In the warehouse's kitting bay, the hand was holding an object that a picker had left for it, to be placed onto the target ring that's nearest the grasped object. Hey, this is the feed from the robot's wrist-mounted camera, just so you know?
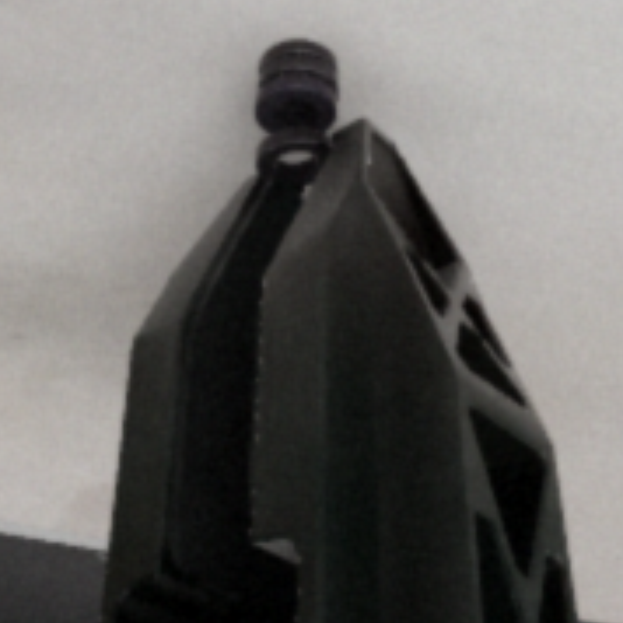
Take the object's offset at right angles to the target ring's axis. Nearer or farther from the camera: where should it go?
nearer

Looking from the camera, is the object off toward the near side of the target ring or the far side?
Far side

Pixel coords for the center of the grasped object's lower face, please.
[294, 150]

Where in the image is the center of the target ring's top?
[295, 115]

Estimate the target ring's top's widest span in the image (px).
83 px

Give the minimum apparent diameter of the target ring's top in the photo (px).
55 px

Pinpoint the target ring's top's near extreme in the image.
[296, 86]

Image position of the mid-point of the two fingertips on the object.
[307, 155]

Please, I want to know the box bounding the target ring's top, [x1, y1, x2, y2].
[254, 86, 337, 142]

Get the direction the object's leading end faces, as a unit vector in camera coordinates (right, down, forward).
[-0.08, -0.83, 0.55]

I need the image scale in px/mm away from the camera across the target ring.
5.8

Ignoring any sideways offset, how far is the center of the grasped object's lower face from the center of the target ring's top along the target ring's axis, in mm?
1.4 mm

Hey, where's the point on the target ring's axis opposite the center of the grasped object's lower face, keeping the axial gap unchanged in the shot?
[295, 124]

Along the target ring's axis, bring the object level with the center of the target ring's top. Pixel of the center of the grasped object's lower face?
[295, 141]
